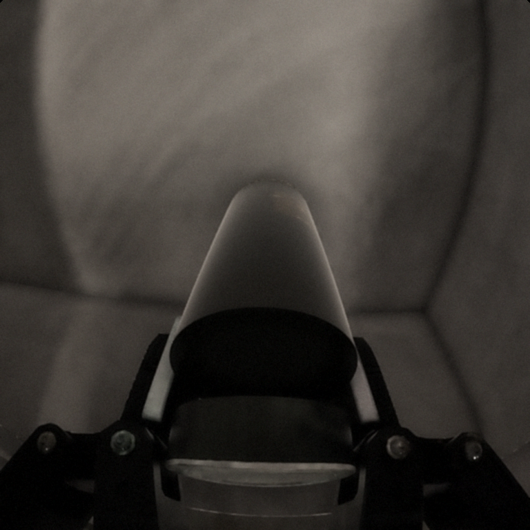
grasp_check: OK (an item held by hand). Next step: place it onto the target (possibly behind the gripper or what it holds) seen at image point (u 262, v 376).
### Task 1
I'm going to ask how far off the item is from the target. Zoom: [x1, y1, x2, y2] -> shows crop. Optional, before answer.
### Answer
[120, 200, 450, 530]
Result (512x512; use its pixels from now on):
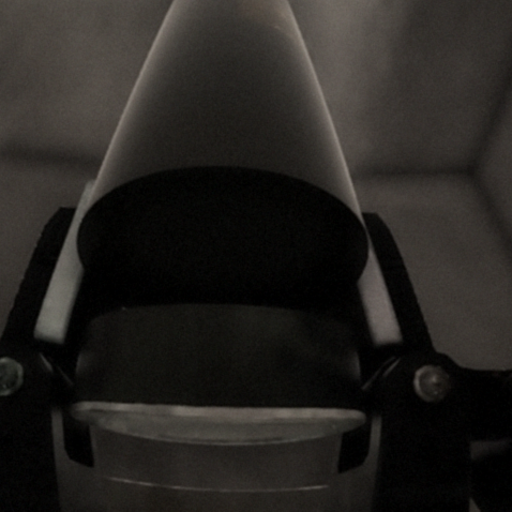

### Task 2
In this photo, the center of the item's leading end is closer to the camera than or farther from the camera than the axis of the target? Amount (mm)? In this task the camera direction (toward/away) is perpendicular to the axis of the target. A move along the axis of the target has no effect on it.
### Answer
Farther, 12.7 mm

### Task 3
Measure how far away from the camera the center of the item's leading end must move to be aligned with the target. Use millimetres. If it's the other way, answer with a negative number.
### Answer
-12.7

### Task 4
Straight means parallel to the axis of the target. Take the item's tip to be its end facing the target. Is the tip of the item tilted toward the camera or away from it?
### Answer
toward

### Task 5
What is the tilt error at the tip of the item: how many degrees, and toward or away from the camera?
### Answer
4° toward the camera
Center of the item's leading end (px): (218,355)
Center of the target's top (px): (220,274)
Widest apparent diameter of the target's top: 290 px
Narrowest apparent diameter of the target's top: 164 px
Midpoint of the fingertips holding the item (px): (220,208)
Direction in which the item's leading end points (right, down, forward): [0.02, -0.59, 0.80]
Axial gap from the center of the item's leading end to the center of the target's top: 7.4 mm
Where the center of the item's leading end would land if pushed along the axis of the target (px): (220,315)
